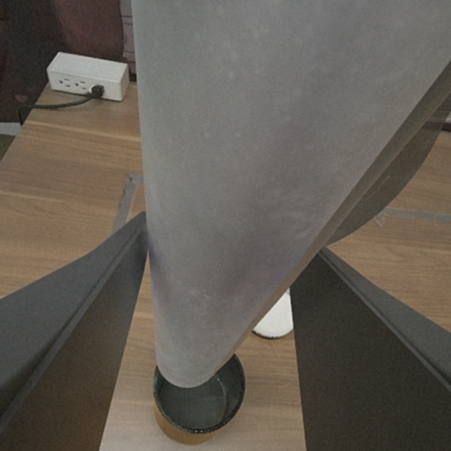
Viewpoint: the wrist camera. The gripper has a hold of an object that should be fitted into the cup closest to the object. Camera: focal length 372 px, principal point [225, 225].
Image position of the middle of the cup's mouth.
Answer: [200, 380]

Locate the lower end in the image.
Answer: [188, 353]

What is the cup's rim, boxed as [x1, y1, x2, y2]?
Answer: [156, 338, 241, 428]

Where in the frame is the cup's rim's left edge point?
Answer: [156, 379]

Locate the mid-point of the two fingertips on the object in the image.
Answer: [219, 229]

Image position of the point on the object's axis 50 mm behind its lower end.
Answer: [193, 336]

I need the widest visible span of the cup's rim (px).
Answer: 91 px

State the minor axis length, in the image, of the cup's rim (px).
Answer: 85 px

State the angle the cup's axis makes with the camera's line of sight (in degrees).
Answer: 14°

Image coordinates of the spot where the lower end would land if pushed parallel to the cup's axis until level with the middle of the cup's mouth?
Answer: [180, 390]

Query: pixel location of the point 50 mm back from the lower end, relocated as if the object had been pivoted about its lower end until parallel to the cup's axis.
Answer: [194, 328]

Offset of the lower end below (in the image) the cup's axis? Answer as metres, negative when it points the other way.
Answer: +0.009

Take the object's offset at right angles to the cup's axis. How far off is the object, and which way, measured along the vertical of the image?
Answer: 9 mm toward the bottom

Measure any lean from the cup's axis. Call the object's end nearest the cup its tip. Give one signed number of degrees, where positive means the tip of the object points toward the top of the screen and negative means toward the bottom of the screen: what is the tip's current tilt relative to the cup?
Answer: 6

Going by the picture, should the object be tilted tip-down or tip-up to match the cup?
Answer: tip-down
